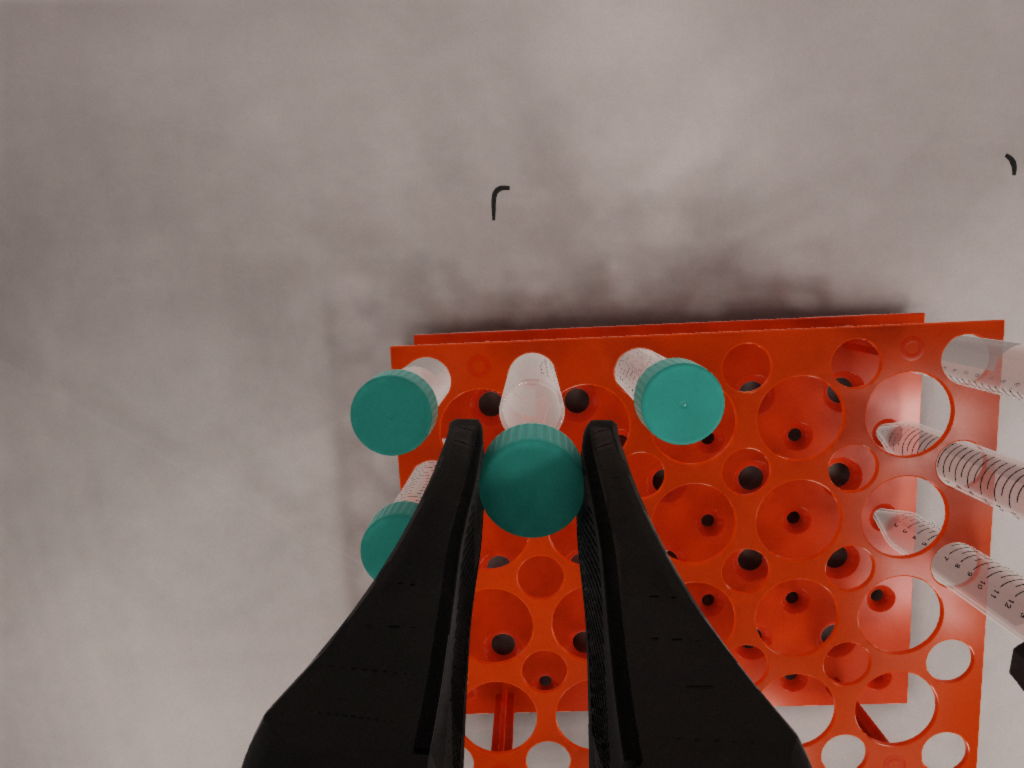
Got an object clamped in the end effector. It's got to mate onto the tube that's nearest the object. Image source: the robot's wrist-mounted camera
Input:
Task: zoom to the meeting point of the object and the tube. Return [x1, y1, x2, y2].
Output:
[440, 310, 680, 550]
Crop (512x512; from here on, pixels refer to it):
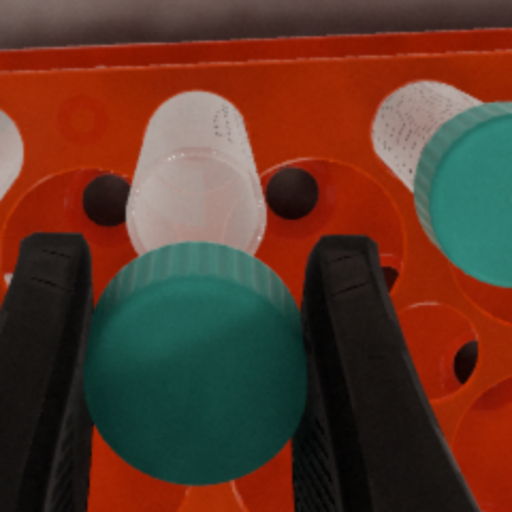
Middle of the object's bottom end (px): (196,343)
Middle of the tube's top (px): (196,216)
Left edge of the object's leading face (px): (88,342)
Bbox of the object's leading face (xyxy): [88, 239, 305, 443]
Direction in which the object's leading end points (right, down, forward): [0.04, -0.24, 0.97]
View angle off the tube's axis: 11 deg
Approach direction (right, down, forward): [0.03, -0.15, 0.99]
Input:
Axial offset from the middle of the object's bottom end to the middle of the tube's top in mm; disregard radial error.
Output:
Unclear from nearly end-on: about 27 to 45 mm. A look from the side would help.
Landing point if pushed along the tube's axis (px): (196,275)
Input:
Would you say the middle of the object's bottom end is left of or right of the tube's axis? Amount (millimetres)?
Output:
Right, 0.1 mm
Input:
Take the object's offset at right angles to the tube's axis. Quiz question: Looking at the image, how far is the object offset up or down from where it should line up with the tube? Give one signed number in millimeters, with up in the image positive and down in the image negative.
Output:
-7.2 mm
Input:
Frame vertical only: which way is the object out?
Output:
Toward the bottom
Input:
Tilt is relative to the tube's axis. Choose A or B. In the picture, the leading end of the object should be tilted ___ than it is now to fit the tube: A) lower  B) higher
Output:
A
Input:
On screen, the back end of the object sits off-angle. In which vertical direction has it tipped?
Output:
Down
